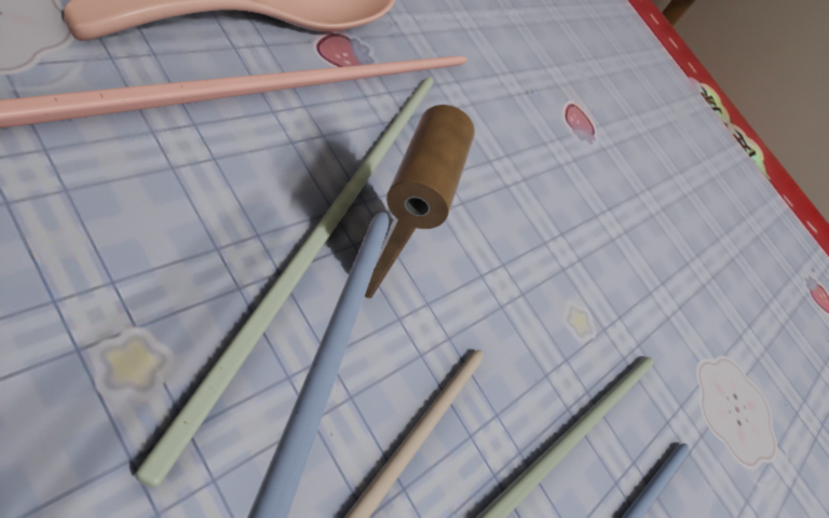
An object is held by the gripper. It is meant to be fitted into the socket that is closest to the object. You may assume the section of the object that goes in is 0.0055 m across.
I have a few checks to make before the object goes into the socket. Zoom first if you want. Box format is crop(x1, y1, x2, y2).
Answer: crop(300, 160, 440, 300)
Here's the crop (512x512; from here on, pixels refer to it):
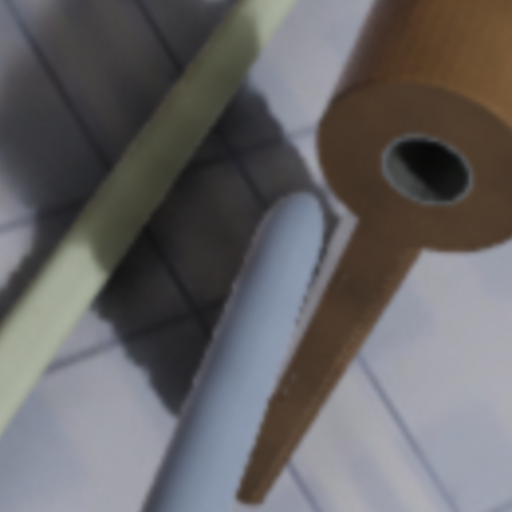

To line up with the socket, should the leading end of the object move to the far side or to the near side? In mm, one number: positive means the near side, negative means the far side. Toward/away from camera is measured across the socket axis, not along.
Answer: 0

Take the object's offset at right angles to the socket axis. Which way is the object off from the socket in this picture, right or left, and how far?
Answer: Left, 8 mm

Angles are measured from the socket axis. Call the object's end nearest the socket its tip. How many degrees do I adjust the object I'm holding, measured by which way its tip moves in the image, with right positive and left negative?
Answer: 2°

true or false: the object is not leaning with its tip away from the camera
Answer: false

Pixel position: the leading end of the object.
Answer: (305, 198)

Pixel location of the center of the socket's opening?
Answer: (426, 171)

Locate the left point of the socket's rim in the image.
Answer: (386, 154)

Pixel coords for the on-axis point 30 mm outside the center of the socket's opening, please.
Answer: (321, 443)

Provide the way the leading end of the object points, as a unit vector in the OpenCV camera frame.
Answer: [0.16, -0.60, 0.78]

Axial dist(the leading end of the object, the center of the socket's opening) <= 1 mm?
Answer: no

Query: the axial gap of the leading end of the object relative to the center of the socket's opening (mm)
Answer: 8 mm

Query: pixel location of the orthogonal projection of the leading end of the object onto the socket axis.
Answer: (400, 240)
